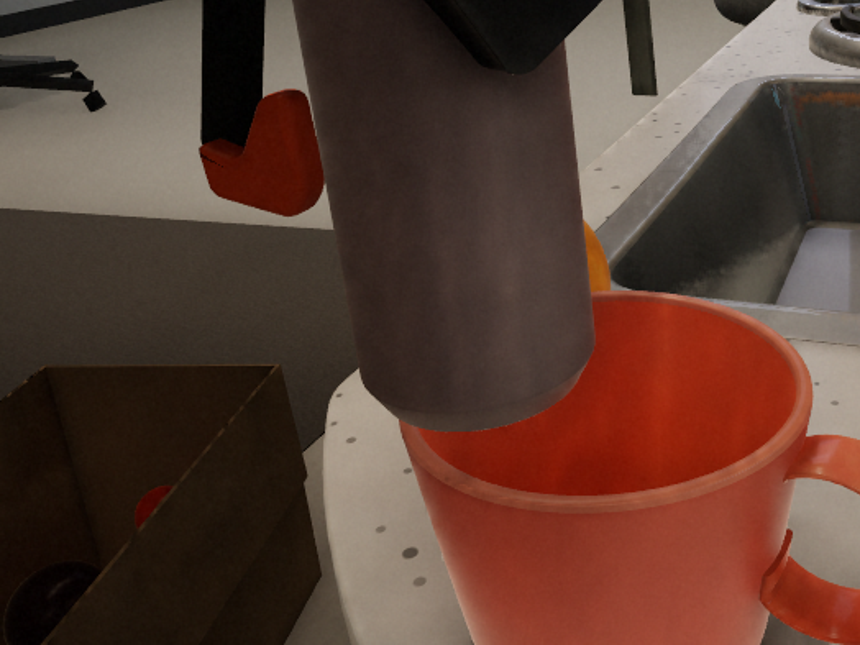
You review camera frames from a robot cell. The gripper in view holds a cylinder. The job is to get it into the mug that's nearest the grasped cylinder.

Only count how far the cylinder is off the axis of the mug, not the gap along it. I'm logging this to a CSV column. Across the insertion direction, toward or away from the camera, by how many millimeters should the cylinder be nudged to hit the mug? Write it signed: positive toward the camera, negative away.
-19
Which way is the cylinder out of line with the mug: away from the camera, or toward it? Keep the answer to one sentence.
It is out of line toward the camera.
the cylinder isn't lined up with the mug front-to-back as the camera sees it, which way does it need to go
back, away from the camera
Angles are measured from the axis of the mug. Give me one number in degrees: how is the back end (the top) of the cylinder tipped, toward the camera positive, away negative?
-1.9°
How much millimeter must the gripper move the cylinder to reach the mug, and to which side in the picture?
16 mm to the right
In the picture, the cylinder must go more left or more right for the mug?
More right
